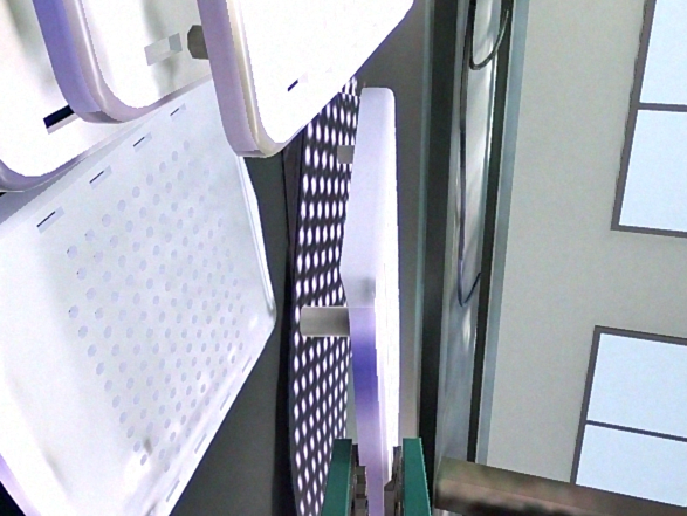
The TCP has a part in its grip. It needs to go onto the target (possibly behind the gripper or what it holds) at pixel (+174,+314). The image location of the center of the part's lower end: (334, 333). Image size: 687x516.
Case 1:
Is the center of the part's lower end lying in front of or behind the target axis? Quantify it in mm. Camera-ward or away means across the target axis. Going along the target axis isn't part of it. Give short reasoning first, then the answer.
Leading end at (334, 333), target at (174, 314)
Gap along the axis ≈ 45.0 mm
Pushed straight on, it lands at (203, 312)
Its miss has a component of 28.0 px away from the viewer
Scale that way ≈ 1.68 px/mm
Offset = 28.0 / 1.68 = 16.7 mm
=> Behind, 16.7 mm
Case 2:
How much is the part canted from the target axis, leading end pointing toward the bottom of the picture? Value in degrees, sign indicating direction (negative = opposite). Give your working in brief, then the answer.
Leading end at (334, 333)
10 mm back along its center line: (367, 334)
If it were straight, that would be at (366, 339)
The difference has a component of 5.3 px toward the top of the picture
At about 3.36 px/mm, that's 5.3 / 3.36 = 1.6 mm
Its tail end leans asin(1.6 / 10) = 9° that way, so its leading end points toward the bottom of the picture
=> +9
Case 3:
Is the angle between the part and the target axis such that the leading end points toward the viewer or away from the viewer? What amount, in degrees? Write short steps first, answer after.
Leading end at (334, 333)
10 mm back along its center line: (367, 334)
If it were straight, that would be at (366, 339)
The difference has a component of 1.5 px away from the viewer
At about 0.84 px/mm, that's 1.5 / 0.84 = 1.8 mm
Its tail end leans asin(1.8 / 10) = 10° that way, so its leading end points toward the viewer
=> Toward, 10 degrees
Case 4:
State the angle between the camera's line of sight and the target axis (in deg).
59 degrees
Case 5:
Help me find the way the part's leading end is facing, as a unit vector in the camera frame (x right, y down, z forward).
[-1.00, 0.01, 0.06]
